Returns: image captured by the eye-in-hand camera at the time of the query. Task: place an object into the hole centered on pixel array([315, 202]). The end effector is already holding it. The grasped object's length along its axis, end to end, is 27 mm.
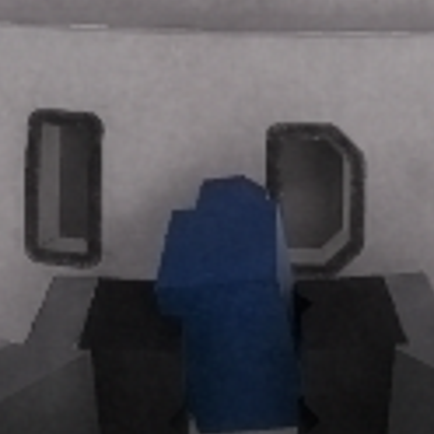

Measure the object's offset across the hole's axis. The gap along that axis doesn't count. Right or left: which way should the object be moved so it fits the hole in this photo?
right

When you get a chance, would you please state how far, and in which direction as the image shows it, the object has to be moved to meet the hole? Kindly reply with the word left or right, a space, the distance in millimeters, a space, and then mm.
right 9.4 mm

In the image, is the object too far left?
Yes

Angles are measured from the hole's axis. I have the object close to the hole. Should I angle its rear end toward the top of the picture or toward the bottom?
Top

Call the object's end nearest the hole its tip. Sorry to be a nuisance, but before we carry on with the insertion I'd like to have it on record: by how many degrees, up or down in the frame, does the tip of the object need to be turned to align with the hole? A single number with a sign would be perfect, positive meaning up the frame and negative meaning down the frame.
-20°

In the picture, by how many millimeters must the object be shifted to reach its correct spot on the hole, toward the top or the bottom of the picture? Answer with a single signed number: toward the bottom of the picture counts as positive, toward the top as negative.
-2.6 mm

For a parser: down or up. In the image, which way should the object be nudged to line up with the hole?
up

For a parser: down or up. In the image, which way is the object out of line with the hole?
down
